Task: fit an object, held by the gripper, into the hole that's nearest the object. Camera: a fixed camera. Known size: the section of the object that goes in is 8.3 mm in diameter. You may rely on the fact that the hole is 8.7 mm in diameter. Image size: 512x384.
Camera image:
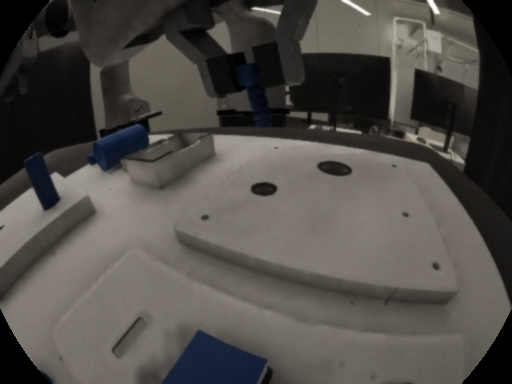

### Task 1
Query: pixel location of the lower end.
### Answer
(264, 125)

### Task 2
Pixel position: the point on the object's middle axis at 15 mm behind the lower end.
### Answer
(257, 93)

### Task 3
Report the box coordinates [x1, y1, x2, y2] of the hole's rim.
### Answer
[254, 184, 273, 193]

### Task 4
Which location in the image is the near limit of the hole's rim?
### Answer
(263, 193)

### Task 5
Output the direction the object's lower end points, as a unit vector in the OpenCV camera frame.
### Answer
[0.22, 0.78, 0.58]

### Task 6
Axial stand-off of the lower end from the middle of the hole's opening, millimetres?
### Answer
28.8 mm

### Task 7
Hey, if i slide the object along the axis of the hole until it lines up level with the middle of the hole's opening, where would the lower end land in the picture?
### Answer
(266, 181)

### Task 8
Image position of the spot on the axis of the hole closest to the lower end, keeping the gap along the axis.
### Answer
(261, 129)

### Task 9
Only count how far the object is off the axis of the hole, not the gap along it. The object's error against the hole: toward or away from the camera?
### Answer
Away

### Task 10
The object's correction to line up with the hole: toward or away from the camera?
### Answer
Toward

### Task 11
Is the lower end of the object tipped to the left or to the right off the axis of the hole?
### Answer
Right

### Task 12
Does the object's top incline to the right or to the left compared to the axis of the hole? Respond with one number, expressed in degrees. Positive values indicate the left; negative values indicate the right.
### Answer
10

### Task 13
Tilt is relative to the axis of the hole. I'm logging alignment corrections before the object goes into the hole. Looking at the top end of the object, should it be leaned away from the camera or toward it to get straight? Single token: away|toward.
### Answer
away

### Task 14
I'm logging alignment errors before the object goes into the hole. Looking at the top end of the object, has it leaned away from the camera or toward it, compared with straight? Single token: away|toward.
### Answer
toward
